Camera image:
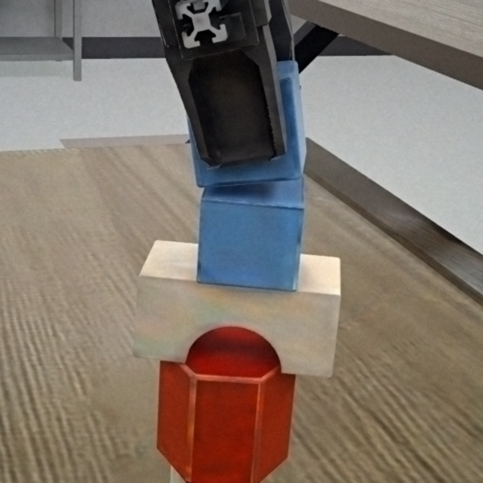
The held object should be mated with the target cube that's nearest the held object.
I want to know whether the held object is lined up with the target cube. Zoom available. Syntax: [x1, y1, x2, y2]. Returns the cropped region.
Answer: [150, 60, 370, 280]
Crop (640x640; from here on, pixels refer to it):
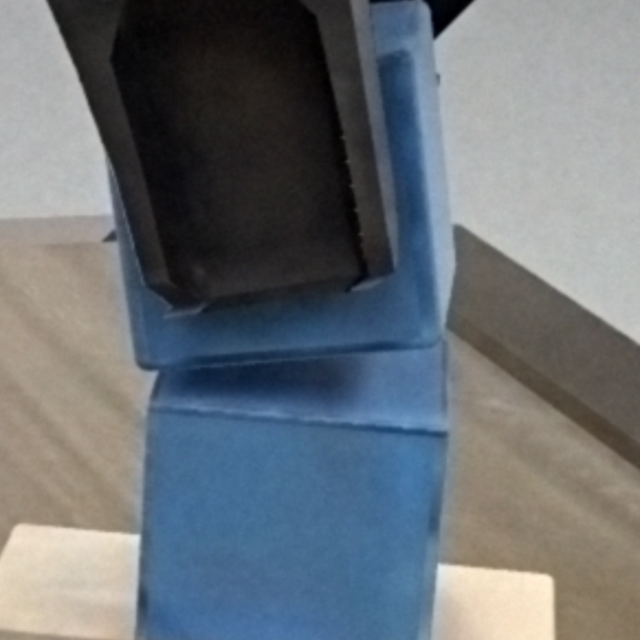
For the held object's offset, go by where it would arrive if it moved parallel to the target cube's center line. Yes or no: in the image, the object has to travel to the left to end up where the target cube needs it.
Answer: No
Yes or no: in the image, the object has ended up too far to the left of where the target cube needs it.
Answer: Yes
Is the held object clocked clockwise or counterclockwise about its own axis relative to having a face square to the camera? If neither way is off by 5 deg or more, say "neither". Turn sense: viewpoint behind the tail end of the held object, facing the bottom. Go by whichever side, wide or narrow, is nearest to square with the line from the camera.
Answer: clockwise
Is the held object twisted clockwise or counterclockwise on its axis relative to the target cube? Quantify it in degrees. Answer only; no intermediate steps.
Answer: clockwise, 3 deg
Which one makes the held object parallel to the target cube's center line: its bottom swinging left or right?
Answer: left
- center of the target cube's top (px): [305, 368]
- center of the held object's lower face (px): [301, 321]
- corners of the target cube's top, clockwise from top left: [174, 312], [454, 336], [451, 429], [142, 403]
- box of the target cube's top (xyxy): [142, 312, 454, 429]
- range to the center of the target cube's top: 29.2 cm
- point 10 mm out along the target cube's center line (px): [312, 274]
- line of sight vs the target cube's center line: 72 deg
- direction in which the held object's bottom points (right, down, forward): [0.12, 0.93, 0.34]
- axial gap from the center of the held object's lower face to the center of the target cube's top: 4.8 mm
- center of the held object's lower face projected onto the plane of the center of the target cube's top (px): [297, 365]
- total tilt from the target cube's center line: 11 deg
